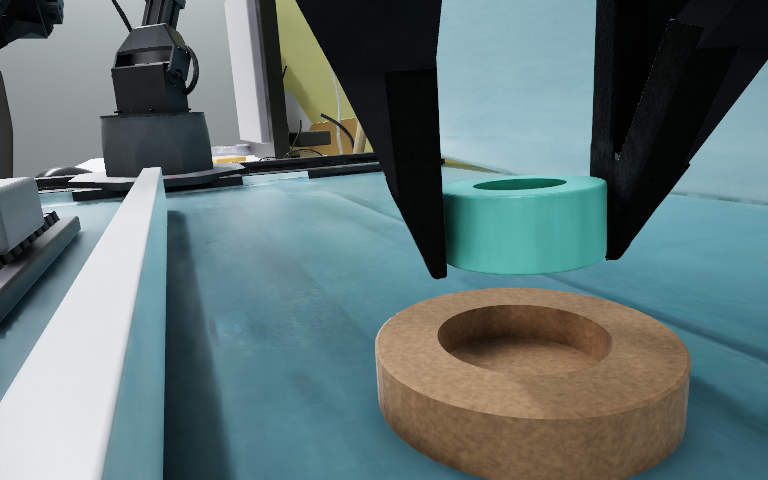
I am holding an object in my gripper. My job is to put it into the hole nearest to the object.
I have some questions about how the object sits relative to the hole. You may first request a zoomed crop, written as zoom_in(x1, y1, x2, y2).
zoom_in(380, 60, 720, 400)
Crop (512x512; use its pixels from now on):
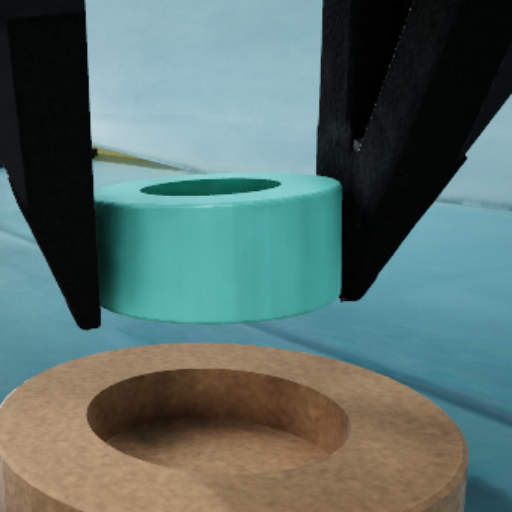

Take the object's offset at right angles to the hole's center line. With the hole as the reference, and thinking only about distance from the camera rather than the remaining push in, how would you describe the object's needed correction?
Closer to the camera

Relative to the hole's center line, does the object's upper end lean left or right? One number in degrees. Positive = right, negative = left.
-1

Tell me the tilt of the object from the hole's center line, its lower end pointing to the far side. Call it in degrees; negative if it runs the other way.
-1

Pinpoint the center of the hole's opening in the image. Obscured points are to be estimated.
(213, 413)

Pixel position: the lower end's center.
(211, 291)

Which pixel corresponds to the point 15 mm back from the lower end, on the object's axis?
(209, 209)

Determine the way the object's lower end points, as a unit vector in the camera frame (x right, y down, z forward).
[0.08, 0.97, 0.21]

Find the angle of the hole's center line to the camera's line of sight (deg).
66 degrees

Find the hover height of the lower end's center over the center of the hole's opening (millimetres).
22.5 mm

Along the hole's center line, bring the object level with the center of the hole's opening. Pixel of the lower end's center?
(211, 408)

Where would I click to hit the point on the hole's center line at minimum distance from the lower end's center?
(213, 295)
